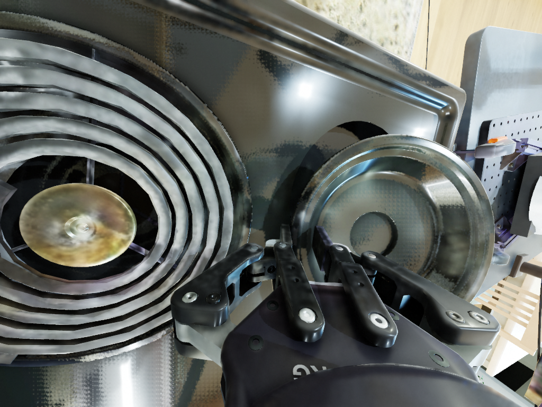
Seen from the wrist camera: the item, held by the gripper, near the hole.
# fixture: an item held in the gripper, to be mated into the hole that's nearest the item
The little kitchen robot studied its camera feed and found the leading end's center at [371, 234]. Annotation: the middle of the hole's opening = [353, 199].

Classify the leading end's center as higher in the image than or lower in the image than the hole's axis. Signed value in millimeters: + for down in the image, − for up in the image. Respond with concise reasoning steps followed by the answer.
Leading end at [371, 234], hole at [353, 199]
Gap along the axis ≈ 30.4 mm
Pushed straight in, it lands at [349, 225]
Its miss has a component of 26.3 px down in the image
Scale that way ≈ 0.85 px/mm
Offset = 26.3 / 0.85 = 30.9 mm
Answer: 30.9

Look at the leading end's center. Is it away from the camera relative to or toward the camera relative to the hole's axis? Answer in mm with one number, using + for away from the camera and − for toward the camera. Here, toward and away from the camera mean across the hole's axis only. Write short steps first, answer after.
Leading end at [371, 234], hole at [353, 199]
Gap along the axis ≈ 30.4 mm
Pushed straight in, it lands at [349, 225]
Its miss has a component of 5.4 px away from the camera
Scale that way ≈ 0.61 px/mm
Offset = 5.4 / 0.61 = 8.9 mm
Answer: 8.9

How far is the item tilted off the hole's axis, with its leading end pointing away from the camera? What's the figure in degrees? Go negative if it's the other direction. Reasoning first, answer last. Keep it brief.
If it were straight, the item would be seen about 55° from end-on
It's seen about 33° from end-on
Its rear end leans 55 - 33 = 22° toward the camera, so its leading end points away from the camera
Answer: 22

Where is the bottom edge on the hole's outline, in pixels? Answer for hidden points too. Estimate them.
[328, 265]

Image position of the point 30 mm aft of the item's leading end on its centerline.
[390, 243]

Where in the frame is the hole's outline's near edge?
[293, 176]

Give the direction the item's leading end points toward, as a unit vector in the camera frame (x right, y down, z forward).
[-0.03, -0.10, 0.99]
